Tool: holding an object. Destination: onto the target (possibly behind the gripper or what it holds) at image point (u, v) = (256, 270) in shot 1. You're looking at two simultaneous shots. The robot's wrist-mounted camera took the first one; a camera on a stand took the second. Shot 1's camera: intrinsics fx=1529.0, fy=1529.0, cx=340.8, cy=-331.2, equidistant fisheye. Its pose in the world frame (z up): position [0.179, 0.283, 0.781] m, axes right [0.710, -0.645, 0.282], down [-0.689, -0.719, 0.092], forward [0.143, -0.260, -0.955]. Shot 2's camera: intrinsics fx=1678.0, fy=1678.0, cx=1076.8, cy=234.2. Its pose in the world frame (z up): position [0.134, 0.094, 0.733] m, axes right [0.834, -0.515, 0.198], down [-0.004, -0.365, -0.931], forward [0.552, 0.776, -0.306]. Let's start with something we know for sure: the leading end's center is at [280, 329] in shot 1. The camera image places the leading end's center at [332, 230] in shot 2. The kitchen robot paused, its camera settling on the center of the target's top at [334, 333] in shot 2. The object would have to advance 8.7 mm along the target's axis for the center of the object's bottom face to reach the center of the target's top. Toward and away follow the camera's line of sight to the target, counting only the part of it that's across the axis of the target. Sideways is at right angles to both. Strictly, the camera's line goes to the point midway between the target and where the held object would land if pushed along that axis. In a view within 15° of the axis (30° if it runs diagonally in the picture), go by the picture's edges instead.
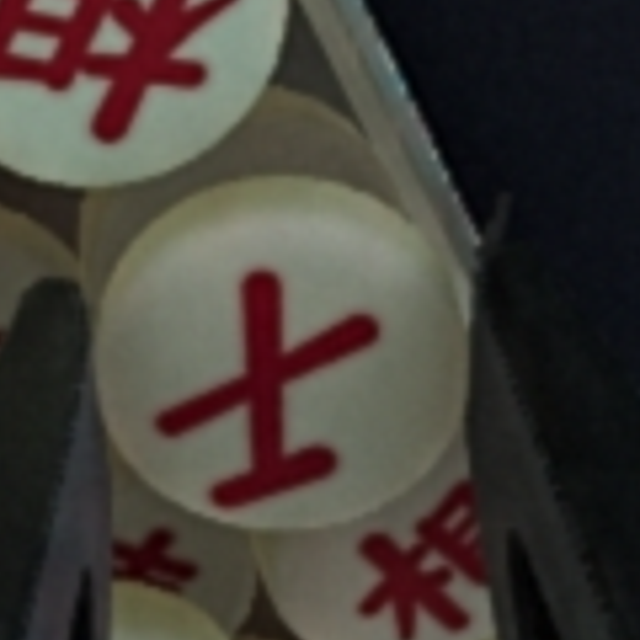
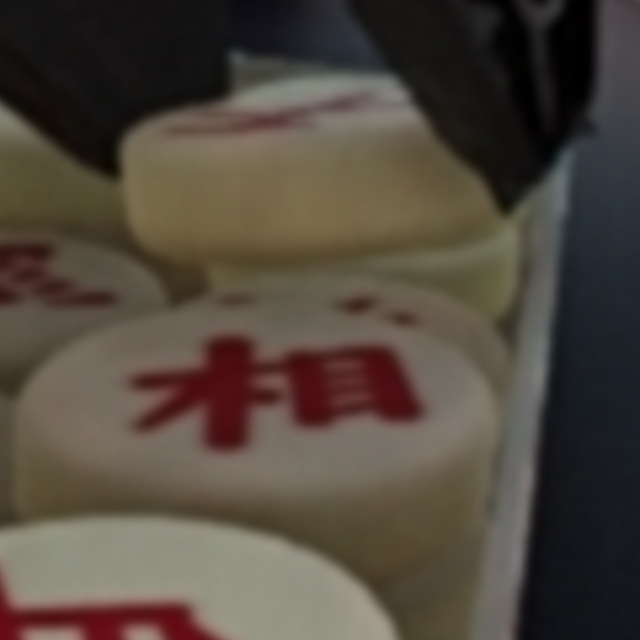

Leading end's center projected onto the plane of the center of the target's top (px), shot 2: [325, 334]
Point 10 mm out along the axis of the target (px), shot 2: [342, 213]

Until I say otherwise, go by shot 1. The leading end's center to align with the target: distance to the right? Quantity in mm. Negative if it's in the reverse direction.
0.5

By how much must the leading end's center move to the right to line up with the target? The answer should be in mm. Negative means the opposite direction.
0.5
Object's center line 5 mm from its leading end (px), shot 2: [325, 166]

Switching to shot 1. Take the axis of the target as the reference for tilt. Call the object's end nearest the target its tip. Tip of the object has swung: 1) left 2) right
2
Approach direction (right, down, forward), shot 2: [-0.20, 0.93, 0.31]
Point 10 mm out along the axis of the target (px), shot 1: [288, 330]

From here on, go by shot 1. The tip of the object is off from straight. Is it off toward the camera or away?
away

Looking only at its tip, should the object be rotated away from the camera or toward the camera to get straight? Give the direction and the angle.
Toward the camera, 8°
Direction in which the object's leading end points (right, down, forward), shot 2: [0.01, 0.97, 0.22]
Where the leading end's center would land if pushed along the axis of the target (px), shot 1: [253, 277]
